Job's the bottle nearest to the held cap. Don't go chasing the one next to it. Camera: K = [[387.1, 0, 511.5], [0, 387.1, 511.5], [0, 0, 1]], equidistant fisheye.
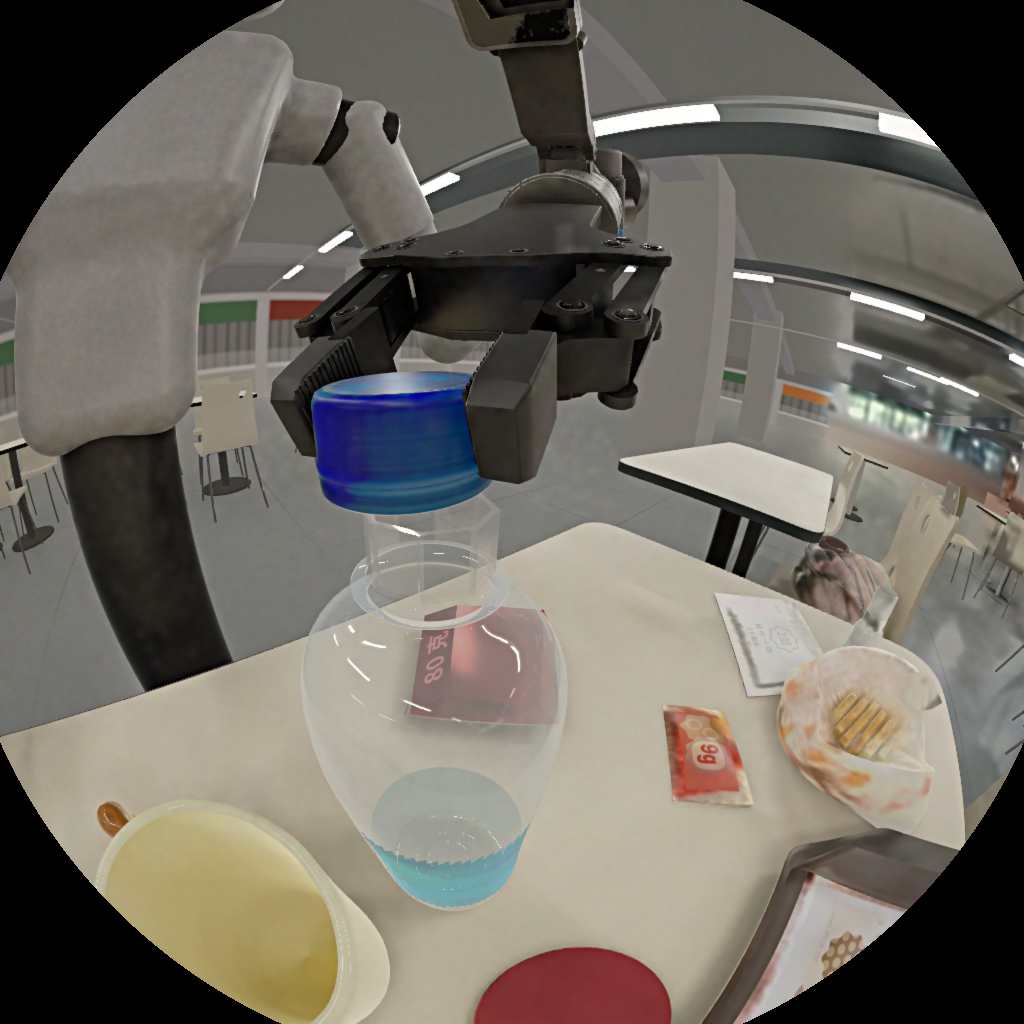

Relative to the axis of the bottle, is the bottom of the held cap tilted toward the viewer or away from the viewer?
away
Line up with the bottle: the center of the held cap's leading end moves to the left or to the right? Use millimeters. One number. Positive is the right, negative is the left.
4
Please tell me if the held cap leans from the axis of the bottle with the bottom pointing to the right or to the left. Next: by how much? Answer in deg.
right, 4°
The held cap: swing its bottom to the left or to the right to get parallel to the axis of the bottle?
left
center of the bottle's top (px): (429, 505)
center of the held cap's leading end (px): (407, 476)
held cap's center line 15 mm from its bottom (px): (402, 393)
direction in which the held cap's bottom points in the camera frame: [-0.04, 0.89, 0.46]
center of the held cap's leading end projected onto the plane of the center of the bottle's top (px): (407, 506)
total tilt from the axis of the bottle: 6°
